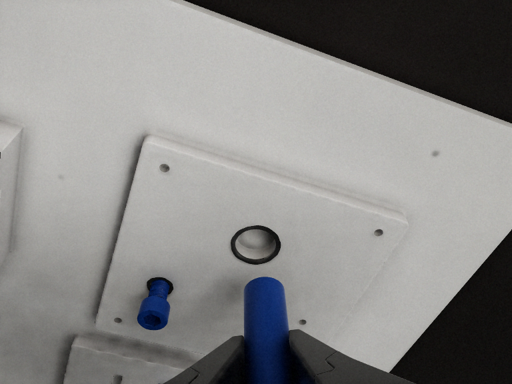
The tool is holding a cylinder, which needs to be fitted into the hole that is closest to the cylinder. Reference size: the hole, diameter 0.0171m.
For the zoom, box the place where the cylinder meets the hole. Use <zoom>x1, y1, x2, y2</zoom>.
<zoom>140, 174, 350, 384</zoom>
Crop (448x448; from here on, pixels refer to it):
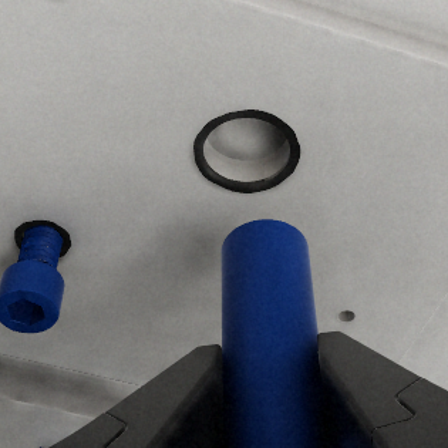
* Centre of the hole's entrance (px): (246, 152)
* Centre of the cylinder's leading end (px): (264, 250)
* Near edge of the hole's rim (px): (246, 117)
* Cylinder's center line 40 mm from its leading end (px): (276, 437)
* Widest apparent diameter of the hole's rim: 87 px
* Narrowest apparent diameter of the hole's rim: 66 px
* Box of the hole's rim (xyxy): [203, 118, 289, 184]
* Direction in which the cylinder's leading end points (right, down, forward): [-0.03, -0.53, 0.85]

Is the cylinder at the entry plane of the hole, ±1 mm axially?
No
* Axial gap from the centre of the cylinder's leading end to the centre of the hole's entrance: 20 mm

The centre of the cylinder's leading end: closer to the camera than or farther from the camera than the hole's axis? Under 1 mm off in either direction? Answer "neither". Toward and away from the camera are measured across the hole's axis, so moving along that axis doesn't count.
Farther

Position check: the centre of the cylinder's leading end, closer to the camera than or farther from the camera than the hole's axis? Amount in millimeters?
Farther, 7 mm

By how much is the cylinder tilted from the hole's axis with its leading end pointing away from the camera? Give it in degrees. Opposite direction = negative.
2

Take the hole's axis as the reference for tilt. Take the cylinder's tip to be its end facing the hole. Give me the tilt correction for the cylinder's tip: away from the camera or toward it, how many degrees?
Toward the camera, 2°

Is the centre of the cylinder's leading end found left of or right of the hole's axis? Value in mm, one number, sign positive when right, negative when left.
3

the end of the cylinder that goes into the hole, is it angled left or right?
left
